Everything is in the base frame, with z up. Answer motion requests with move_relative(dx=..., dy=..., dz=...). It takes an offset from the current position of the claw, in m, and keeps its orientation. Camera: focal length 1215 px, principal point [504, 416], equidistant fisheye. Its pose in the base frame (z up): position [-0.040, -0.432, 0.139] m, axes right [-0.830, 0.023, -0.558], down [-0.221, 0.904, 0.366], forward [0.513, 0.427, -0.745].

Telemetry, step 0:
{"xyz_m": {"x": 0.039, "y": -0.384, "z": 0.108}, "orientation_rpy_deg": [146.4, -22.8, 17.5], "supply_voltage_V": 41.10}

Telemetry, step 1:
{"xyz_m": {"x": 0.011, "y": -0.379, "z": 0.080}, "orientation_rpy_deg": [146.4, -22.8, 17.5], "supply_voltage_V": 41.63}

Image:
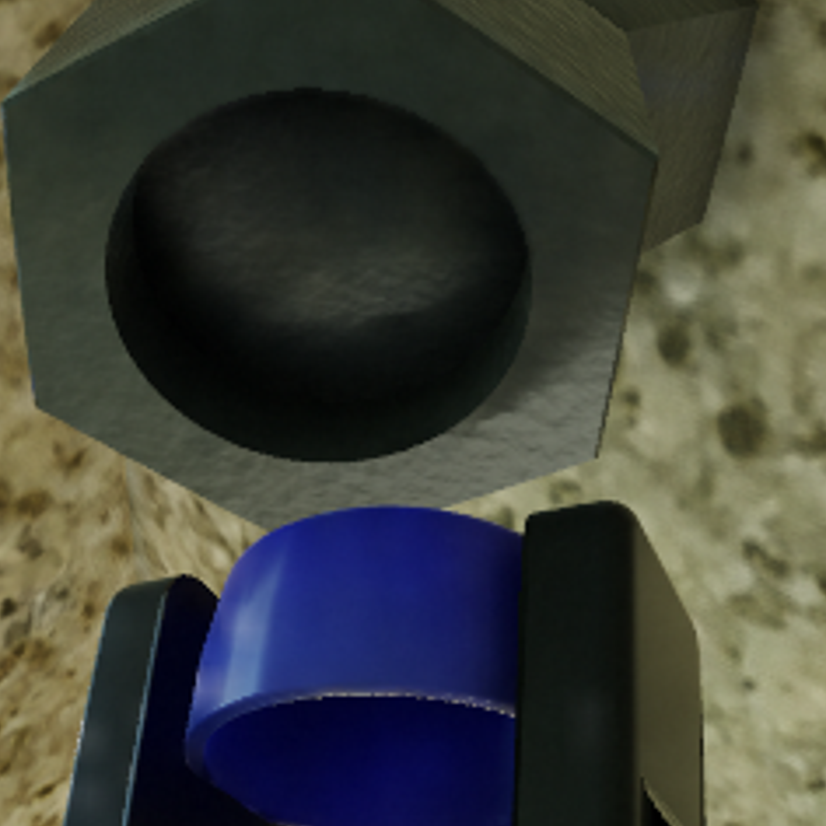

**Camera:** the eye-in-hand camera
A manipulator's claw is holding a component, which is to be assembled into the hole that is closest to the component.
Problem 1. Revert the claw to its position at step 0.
move_relative(dx=0.028, dy=-0.005, dz=0.028)
